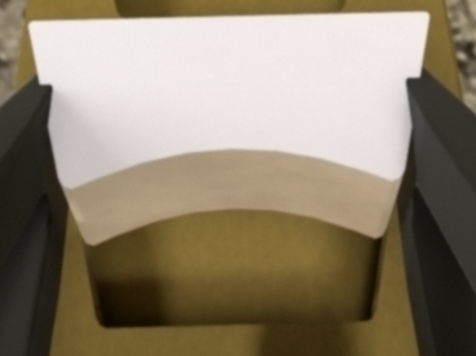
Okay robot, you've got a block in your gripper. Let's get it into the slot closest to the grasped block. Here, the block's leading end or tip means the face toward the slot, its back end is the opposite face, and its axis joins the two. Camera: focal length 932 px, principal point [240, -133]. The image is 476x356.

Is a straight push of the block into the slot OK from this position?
Yes. It's lined up and straight, so slide it straight in.

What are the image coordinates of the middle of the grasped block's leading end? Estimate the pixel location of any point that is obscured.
[233, 159]

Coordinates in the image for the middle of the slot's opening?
[234, 234]

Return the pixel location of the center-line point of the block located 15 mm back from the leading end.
[230, 107]

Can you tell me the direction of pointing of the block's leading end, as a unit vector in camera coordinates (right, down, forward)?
[0.01, 0.65, 0.76]

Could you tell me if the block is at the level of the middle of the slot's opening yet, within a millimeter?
no

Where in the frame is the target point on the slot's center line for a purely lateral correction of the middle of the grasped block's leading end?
[230, 166]

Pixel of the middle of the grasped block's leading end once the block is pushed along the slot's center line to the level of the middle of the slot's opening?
[236, 229]

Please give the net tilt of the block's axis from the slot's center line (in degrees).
2.0°
